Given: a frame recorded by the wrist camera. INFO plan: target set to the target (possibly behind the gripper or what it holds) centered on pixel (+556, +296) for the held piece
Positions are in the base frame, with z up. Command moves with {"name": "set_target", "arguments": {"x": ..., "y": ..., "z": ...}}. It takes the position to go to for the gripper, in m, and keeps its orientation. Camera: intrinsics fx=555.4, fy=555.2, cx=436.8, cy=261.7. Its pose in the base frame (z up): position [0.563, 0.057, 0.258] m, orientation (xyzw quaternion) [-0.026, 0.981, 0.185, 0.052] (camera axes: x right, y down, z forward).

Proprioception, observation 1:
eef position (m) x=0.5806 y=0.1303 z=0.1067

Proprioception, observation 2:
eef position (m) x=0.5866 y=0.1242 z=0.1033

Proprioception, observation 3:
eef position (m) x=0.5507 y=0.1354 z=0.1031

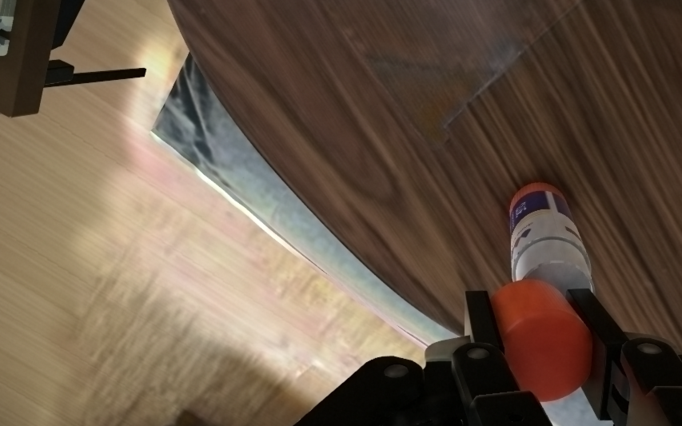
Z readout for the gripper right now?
0.1031

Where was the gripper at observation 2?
x=0.5866 y=0.1242 z=0.1033

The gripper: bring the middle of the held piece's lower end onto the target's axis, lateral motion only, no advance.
{"name": "set_target", "arguments": {"x": 0.5417, "y": 0.1297, "z": 0.1031}}
